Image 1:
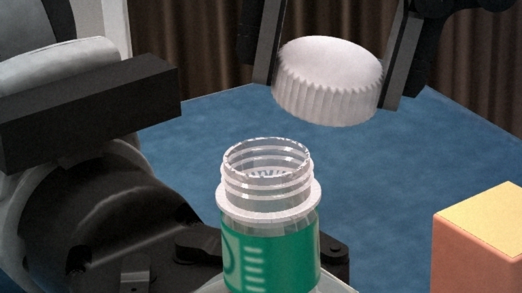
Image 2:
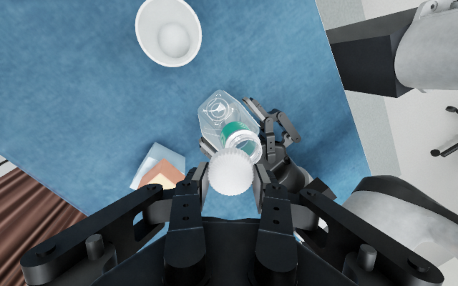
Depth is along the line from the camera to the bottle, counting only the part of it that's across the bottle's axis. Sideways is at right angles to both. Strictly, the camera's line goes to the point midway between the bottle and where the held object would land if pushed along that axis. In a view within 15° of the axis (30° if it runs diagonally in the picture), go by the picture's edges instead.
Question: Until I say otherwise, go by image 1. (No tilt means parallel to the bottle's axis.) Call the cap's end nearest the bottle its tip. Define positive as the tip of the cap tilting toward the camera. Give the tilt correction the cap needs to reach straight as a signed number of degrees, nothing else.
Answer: 7
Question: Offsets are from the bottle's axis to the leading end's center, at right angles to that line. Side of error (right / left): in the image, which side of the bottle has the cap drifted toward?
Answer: Right
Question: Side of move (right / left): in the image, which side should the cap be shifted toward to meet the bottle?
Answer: Left
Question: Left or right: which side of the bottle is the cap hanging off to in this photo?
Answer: right
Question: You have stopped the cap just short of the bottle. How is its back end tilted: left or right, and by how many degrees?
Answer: Right, 12°
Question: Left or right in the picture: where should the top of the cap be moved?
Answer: Left
